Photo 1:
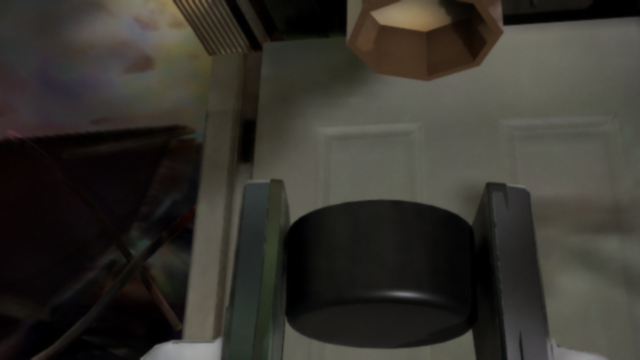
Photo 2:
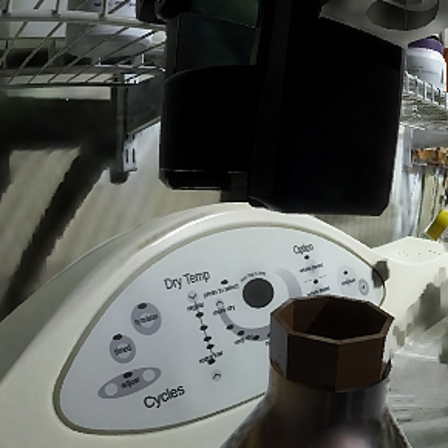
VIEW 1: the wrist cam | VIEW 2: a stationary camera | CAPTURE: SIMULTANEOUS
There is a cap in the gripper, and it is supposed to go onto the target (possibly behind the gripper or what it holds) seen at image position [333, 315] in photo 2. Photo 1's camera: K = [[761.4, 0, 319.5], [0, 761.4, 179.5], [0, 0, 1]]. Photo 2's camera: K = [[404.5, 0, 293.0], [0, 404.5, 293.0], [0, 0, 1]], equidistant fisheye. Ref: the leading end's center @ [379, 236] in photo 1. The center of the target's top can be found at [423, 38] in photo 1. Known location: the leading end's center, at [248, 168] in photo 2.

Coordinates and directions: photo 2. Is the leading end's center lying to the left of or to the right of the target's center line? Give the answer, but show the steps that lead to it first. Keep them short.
Leading end at [248, 168], target at [333, 315]
Gap along the axis ≈ 28.6 mm
Pushed straight on, it lands at [247, 320]
Its miss has a component of 86.3 px left
Scale that way ≈ 5.1 px/mm
Offset = 86.3 / 5.1 = 16.9 mm
Final answer: Left

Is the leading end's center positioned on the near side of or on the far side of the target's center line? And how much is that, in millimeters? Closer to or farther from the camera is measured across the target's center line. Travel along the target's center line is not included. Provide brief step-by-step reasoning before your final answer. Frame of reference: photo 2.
Photo 2: leading end at [248, 168], target at [333, 315]
Photo 1: leading end at [379, 236], target at [423, 38]
Let g be the gap along the axis, d the offset away from photo 2's camera, and s the offset to the right in photo 2
s ≈ -16.9 mm
In photo 2 it looks 23.9 mm out along the axis: 0.92 g + 0.38 d + 0.04 s = 23.9
In photo 1 it looks 32.1 mm out along the axis: 0.81 g - 0.4 d - 0.43 s = 32.1
Solving: g = 28.5 mm, d = -4.4 mm
Final answer: Near side, 4.4 mm

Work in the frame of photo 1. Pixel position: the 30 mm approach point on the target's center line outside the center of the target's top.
[429, 206]

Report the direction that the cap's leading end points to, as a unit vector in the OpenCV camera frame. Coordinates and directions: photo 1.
[0.03, -0.90, 0.44]

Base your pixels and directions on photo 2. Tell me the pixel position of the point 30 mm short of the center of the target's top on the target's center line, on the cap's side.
[344, 163]

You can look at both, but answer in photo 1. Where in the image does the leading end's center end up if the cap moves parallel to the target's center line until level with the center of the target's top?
[379, 91]
